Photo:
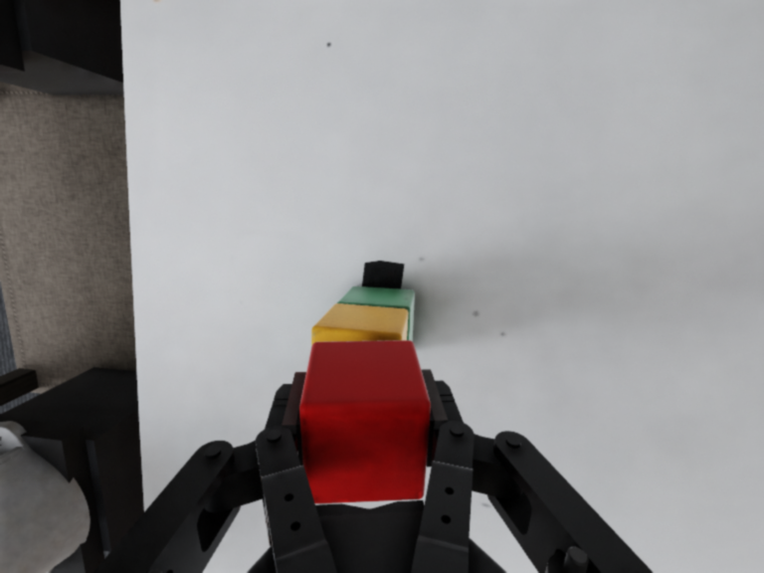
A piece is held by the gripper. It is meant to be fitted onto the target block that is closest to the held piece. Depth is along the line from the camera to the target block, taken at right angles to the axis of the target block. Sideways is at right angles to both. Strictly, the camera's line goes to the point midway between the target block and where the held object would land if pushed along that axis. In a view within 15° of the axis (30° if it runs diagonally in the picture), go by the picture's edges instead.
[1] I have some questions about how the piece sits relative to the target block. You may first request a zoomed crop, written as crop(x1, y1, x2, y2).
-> crop(240, 260, 490, 510)
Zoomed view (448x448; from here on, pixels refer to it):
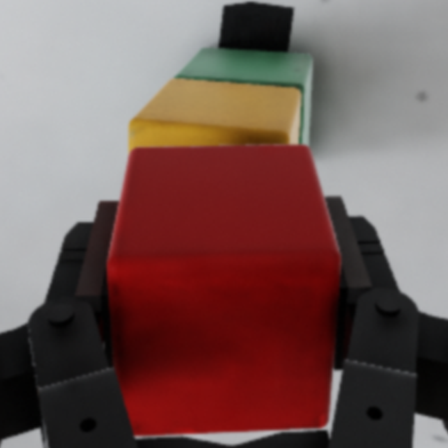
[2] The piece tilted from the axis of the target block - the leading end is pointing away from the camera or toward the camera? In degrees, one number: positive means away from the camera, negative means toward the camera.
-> -3
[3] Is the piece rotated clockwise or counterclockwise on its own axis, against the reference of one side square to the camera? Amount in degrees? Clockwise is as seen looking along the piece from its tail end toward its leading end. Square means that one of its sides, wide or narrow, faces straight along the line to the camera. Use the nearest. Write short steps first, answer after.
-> Across its leading end, its midline runs from [133, 222] to [306, 218]
Square to the camera, that would run from [134, 224] to [306, 215]
So it's rolled about 2° clockwise
Answer: clockwise, 2°
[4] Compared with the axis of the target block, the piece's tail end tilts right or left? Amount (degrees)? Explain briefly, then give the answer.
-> Leading end at [220, 220]
30 mm back along its center line: [223, 296]
If it were straight, that would be at [196, 280]
The difference has a component of 31.7 px right
At about 4.37 px/mm, that's 31.7 / 4.37 = 7.3 mm
Its tail end leans asin(7.3 / 30) = 14° that way, so its leading end points left
Answer: right, 14°
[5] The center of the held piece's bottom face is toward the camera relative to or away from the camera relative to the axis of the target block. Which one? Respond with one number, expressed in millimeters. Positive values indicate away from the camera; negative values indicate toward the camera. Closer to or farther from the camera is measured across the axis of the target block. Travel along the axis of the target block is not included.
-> -5.4
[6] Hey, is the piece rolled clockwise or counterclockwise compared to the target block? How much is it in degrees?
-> counterclockwise, 1°
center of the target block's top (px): [204, 203]
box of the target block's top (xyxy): [127, 120, 288, 284]
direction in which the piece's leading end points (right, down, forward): [-0.06, -0.36, 0.93]
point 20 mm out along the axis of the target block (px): [188, 236]
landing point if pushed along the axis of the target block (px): [230, 196]
